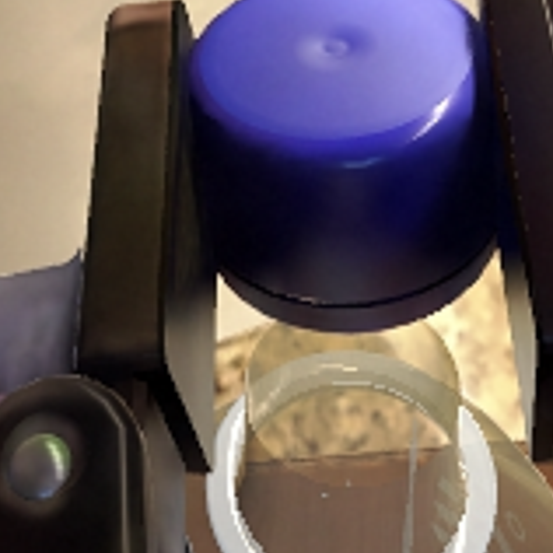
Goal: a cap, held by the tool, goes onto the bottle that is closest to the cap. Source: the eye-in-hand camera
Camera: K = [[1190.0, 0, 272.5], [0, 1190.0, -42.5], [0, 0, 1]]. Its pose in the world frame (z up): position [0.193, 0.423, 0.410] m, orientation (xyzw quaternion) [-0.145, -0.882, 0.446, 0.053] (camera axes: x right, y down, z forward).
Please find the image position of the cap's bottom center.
[352, 219]

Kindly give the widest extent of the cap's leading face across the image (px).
297

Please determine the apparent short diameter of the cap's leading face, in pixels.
217

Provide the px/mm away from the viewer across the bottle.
8.4

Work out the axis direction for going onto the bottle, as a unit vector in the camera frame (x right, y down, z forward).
[0.04, 0.80, 0.60]

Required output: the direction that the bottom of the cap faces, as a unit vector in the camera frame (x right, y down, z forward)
[0.10, 0.84, 0.54]

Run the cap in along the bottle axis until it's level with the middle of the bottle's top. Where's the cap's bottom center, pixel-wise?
[351, 336]

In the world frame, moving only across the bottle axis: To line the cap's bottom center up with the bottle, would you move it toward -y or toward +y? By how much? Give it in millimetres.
5 mm +y

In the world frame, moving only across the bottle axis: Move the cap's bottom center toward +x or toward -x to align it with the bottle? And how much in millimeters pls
2 mm +x

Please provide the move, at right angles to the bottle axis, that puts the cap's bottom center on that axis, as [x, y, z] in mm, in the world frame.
[2.0, 5.3, 0.0]

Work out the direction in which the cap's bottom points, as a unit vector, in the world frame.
[-0.05, 0.08, -1.00]

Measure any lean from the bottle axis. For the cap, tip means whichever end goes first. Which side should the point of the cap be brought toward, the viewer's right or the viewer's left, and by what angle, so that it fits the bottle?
The viewer's left, 4°

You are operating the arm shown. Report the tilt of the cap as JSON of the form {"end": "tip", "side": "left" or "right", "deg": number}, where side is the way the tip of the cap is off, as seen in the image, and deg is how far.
{"end": "tip", "side": "right", "deg": 4}

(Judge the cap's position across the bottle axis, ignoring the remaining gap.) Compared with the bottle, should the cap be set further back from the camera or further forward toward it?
Further forward

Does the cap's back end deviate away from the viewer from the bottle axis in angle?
yes

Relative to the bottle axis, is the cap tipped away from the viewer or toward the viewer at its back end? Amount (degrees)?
4° away
